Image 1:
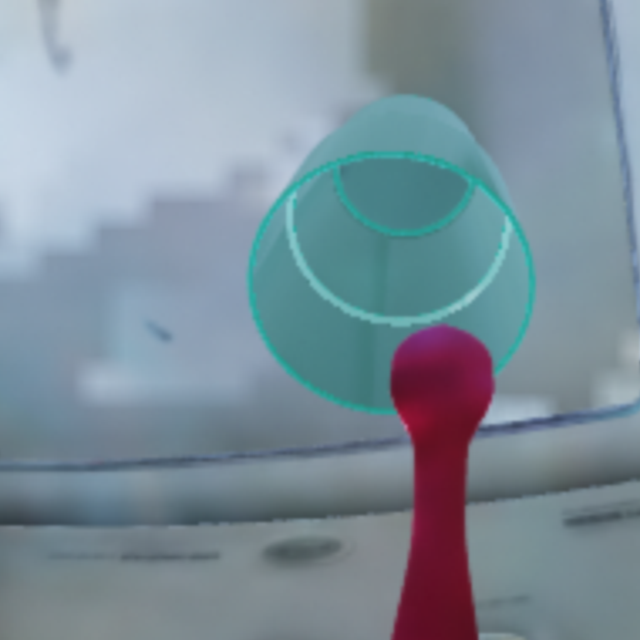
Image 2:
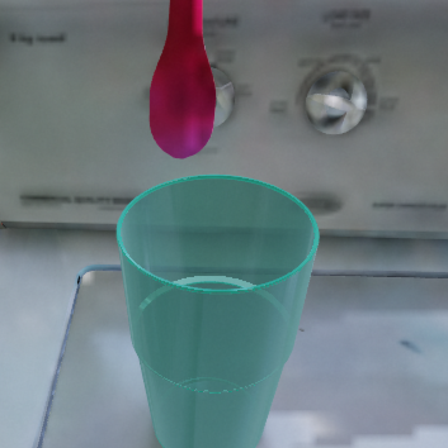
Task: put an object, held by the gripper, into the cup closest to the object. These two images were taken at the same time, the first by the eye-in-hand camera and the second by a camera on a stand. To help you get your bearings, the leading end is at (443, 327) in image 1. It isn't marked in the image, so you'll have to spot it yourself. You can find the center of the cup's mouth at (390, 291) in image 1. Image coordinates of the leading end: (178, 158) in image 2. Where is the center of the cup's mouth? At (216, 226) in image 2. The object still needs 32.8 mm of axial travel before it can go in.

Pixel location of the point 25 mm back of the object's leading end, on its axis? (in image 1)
(442, 383)
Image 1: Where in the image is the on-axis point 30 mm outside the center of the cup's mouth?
(384, 335)
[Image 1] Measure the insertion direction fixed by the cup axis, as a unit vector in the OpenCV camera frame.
[0.04, -0.20, 0.98]
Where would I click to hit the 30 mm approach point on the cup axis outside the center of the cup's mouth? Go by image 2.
(219, 163)
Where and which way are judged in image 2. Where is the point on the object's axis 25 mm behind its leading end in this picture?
(181, 93)
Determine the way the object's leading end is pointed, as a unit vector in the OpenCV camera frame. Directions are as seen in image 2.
[-0.02, 0.81, 0.59]
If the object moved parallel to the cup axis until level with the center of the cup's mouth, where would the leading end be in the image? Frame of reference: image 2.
(178, 226)
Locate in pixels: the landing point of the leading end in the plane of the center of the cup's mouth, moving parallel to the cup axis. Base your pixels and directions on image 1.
(443, 280)
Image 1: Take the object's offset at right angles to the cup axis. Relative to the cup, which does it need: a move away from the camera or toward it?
away
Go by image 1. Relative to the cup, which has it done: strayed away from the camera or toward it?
toward
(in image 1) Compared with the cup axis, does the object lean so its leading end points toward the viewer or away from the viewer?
Toward
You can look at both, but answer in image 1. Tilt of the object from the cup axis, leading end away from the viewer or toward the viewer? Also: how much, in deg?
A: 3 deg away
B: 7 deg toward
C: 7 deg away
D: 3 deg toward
B
